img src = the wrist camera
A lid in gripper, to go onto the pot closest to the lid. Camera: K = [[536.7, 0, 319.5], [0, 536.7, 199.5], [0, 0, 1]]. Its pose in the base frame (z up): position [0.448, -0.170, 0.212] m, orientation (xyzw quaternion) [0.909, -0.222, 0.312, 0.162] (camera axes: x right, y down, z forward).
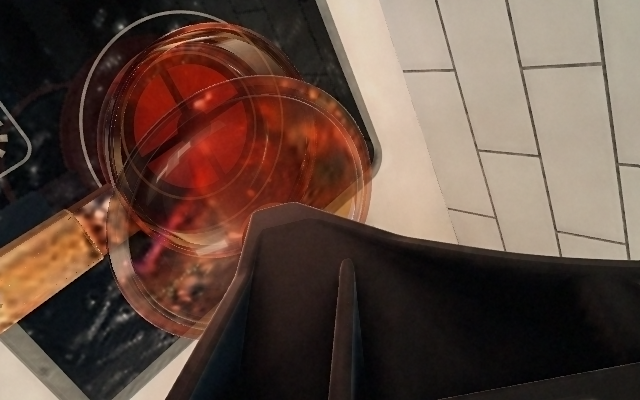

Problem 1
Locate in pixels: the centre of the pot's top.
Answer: [225, 144]
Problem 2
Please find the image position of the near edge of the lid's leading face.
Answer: [112, 188]
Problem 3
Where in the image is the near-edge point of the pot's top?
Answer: [114, 114]
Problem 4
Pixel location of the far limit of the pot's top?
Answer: [308, 167]
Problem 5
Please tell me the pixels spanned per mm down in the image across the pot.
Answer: 2.6
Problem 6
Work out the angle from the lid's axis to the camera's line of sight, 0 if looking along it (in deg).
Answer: 36
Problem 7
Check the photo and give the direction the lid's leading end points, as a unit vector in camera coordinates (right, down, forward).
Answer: [-0.52, -0.39, 0.76]
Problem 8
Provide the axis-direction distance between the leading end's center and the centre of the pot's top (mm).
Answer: 49
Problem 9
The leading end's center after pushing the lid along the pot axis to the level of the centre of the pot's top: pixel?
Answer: [180, 192]
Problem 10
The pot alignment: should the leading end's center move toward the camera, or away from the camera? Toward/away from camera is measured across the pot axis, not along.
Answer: Away
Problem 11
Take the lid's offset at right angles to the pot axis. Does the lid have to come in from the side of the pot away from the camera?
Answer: No
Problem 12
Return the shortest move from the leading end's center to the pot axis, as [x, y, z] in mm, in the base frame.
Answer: [24.0, 7.5, 0.0]
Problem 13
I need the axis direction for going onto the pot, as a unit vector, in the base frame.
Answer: [0.00, 0.00, -1.00]
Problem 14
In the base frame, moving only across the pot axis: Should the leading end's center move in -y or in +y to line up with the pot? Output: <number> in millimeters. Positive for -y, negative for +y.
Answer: -7
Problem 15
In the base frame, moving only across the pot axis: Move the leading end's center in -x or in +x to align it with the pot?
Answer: +x
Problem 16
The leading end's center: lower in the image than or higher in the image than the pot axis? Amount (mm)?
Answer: 21 mm lower
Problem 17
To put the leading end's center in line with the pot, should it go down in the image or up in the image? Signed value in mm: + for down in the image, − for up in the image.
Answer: -21
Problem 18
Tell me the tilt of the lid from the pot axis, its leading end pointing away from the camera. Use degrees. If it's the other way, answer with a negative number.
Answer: 3
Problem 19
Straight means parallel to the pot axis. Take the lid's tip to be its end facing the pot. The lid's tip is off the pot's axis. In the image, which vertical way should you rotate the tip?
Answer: Down
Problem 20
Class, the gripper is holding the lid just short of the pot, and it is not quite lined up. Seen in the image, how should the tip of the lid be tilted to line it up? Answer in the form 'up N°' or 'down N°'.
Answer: down 15°
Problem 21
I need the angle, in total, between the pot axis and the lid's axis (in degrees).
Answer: 15
